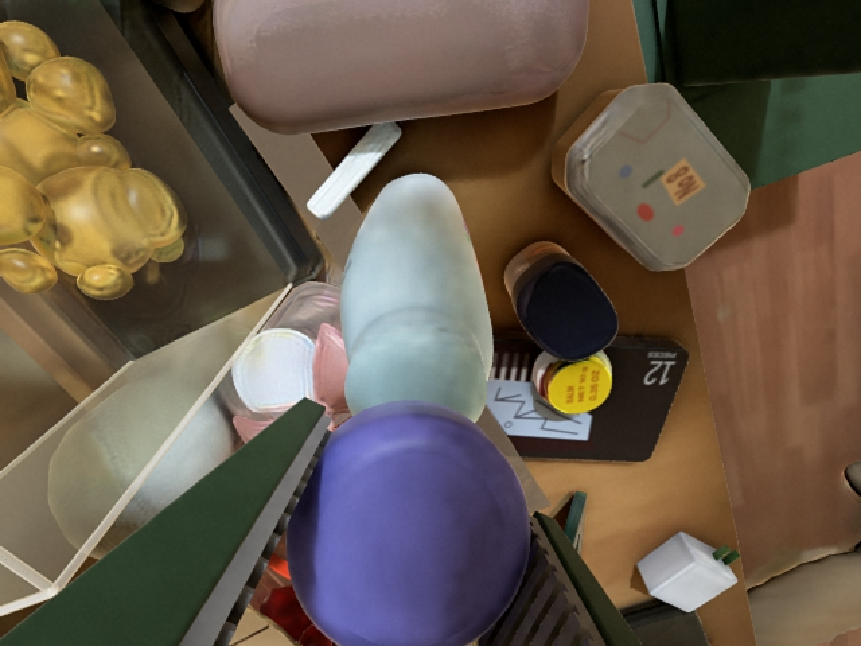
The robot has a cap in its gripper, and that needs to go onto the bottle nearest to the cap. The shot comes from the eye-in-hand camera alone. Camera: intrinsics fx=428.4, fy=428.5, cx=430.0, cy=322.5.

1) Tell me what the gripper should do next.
Tilt the cap's rear end 4° to the left and 27° further from the camera, pivoting on its leading end. Shift the cap 0.8 mm to the right and 3.4 mm nearer to the camera. Then slide it straight on.
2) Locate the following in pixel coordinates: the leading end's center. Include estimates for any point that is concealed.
(407, 504)
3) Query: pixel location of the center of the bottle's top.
(416, 393)
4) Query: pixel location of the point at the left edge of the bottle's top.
(343, 390)
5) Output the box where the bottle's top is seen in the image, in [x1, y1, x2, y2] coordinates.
[344, 330, 487, 447]
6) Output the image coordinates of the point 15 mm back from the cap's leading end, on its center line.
(412, 543)
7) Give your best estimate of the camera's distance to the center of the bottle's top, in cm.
11.5 cm
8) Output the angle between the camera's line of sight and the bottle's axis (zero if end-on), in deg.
36°
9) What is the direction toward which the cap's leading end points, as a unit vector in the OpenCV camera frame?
[-0.10, 0.00, 0.99]
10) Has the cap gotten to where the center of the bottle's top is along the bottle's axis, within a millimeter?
no
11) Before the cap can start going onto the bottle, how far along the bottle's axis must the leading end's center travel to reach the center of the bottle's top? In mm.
32.6 mm
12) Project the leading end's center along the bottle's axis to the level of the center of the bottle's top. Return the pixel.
(412, 404)
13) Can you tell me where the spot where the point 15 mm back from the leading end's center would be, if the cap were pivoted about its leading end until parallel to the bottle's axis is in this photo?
(403, 578)
